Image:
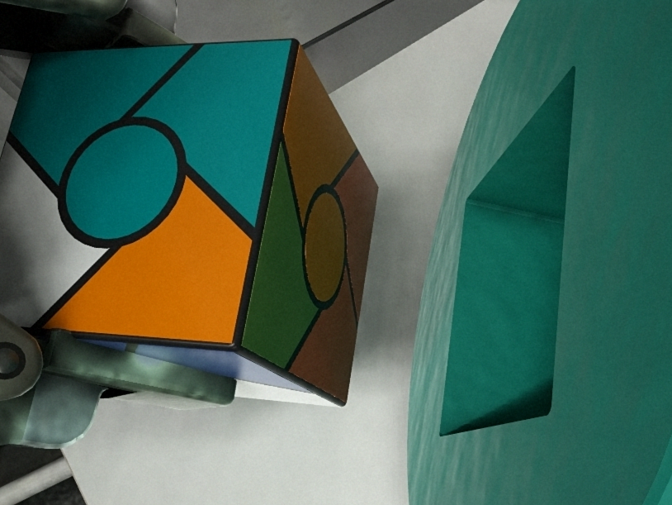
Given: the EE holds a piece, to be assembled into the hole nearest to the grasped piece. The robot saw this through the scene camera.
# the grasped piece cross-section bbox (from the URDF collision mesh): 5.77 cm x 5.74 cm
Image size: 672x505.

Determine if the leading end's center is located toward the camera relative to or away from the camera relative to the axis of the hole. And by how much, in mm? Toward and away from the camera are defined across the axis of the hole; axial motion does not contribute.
Away, 4 mm

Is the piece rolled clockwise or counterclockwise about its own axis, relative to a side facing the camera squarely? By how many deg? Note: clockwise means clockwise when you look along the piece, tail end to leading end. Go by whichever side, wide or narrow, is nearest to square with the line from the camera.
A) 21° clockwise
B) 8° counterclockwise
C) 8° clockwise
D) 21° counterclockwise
D

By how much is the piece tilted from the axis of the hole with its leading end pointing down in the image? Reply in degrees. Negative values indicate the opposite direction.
-9

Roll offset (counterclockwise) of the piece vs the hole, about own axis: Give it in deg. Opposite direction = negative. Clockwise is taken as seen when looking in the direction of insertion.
0

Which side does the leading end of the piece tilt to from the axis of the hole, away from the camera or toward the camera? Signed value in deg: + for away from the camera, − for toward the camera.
-24

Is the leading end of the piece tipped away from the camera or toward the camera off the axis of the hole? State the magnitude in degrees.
Toward, 24°

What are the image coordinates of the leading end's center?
(326, 247)

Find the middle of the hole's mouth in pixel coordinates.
(496, 278)

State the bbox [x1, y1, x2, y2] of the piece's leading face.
[237, 33, 380, 408]

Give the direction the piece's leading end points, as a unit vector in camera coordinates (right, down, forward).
[0.96, 0.06, -0.26]

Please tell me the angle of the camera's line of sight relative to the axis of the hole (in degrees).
72°

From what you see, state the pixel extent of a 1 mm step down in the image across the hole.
4.8

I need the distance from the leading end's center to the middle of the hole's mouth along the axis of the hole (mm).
36 mm

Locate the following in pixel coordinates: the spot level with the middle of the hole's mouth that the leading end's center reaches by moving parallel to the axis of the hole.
(490, 280)

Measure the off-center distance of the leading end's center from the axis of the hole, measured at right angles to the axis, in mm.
4 mm
